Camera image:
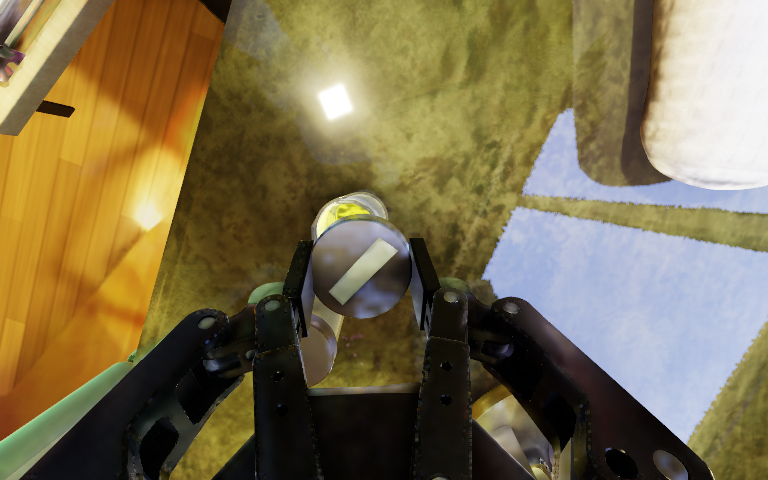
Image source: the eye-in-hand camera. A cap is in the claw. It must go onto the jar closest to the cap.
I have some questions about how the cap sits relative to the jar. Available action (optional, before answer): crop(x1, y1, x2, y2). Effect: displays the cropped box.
crop(270, 150, 460, 340)
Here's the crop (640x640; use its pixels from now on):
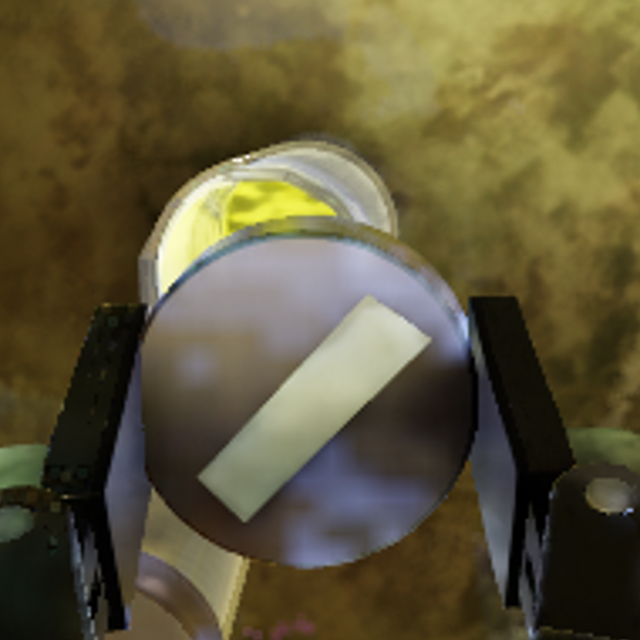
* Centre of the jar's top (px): (255, 288)
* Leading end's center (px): (311, 377)
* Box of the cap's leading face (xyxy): [145, 214, 474, 531]
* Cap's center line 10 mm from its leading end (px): (308, 398)
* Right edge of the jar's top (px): (375, 288)
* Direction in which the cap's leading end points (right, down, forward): [-0.03, -0.20, 0.98]
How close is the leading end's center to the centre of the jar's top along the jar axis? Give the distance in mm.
Unclear when looking along the axis: probably 22 to 40 mm. A look from the side would help.
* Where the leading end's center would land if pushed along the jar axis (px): (324, 330)
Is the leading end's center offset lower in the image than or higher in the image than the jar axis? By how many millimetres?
7 mm lower
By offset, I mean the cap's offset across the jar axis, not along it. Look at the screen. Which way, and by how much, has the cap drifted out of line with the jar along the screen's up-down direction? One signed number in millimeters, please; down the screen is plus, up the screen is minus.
+7 mm
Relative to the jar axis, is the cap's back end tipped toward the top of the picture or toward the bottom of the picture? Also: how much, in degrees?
1° down
